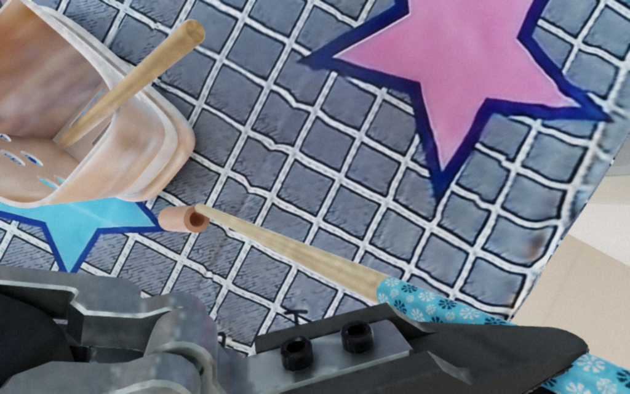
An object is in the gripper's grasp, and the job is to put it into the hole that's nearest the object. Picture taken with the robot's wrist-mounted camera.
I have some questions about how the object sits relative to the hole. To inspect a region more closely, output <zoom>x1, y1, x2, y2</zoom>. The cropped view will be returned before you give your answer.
<zoom>150, 160, 250, 260</zoom>
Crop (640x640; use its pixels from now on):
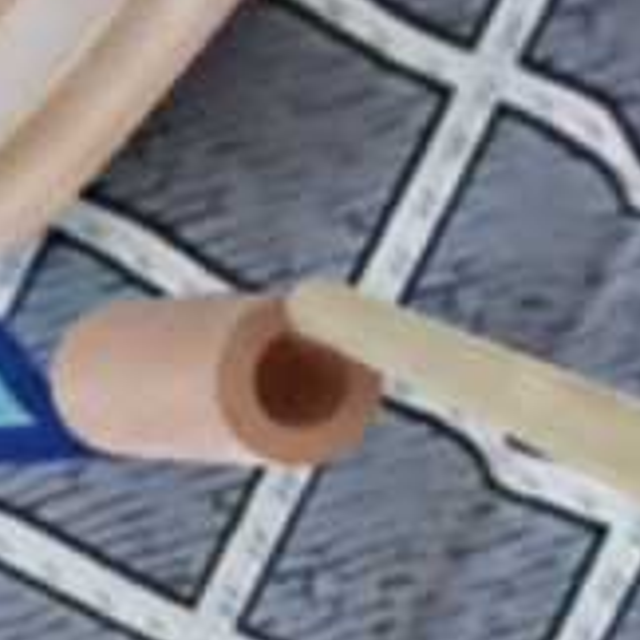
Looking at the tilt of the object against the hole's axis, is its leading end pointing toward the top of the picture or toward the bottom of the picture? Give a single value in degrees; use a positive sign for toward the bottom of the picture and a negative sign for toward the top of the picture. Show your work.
Leading end at (312, 304)
50 mm back along its center line: (523, 398)
If it were straight, that would be at (566, 292)
The difference has a component of 104.5 px toward the bottom of the picture
At about 12.48 px/mm, that's 104.5 / 12.48 = 8.4 mm
Its tail end leans asin(8.4 / 50) = 10° that way, so its leading end points toward the top of the picture
Final answer: -10
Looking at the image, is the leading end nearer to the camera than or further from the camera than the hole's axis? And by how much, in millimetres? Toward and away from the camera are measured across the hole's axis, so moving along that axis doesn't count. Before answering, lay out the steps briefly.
Leading end at (312, 304), hole at (301, 379)
Gap along the axis ≈ 0.9 mm
Pushed straight in, it lands at (308, 304)
Its miss has a component of 7.2 px further from the camera
Scale that way ≈ 10.0 px/mm
Offset = 7.2 / 10.0 = 0.7 mm
Final answer: 0.7 mm further
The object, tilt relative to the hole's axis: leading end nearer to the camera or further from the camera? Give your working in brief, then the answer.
Leading end at (312, 304)
50 mm back along its center line: (523, 398)
If it were straight, that would be at (566, 292)
The difference has a component of 39.6 px nearer to the camera
At about 11.24 px/mm, that's 39.6 / 11.24 = 3.5 mm
Its tail end leans asin(3.5 / 50) = 4° that way, so its leading end points further from the camera
Final answer: Further
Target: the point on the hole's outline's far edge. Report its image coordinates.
(350, 378)
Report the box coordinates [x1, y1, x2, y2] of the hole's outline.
[252, 329, 349, 430]
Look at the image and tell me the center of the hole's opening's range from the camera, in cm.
24.5 cm
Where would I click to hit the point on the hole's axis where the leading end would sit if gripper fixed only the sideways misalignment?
(305, 379)
